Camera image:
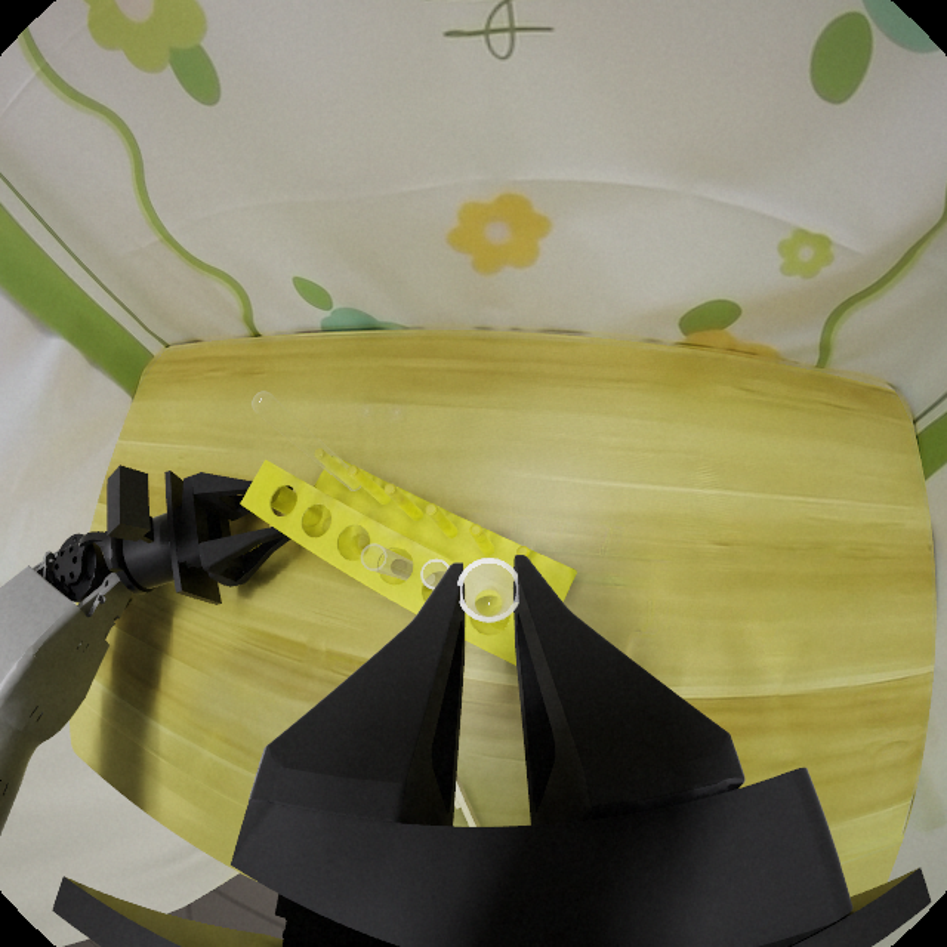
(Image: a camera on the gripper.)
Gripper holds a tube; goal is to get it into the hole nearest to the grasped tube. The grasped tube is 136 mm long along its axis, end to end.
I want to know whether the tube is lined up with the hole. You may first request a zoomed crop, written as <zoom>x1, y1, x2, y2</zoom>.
<zoom>420, 560, 570, 710</zoom>
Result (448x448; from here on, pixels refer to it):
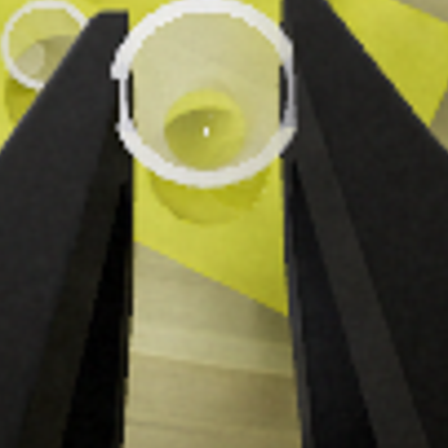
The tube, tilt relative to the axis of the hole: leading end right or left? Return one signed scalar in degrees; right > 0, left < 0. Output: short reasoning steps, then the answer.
Leading end at (205, 130)
50 mm back along its center line: (205, 122)
If it were straight, that would be at (167, 112)
The difference has a component of 38.3 px right
At about 7.07 px/mm, that's 38.3 / 7.07 = 5.4 mm
Its back end leans asin(5.4 / 50) = 6° that way, so its leading end points left
Final answer: -6
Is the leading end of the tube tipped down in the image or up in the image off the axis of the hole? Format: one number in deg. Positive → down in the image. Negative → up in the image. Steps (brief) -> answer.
Leading end at (205, 130)
50 mm back along its center line: (205, 122)
If it were straight, that would be at (167, 112)
The difference has a component of 10.5 px down in the image
At about 6.94 px/mm, that's 10.5 / 6.94 = 1.5 mm
Its back end leans asin(1.5 / 50) = 2° that way, so its leading end points up in the image
Final answer: -2
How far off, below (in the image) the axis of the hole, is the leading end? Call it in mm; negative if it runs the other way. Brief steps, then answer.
Leading end at (205, 130), hole at (208, 166)
Gap along the axis ≈ 15.2 mm
Pushed straight in, it lands at (213, 134)
Its miss has a component of 32.1 px up in the image
Scale that way ≈ 5.15 px/mm
Offset = 32.1 / 5.15 = 6.2 mm
Final answer: -6.2
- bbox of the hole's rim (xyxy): [148, 106, 269, 225]
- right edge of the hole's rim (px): (269, 165)
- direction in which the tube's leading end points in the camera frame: [0.03, 0.31, 0.95]
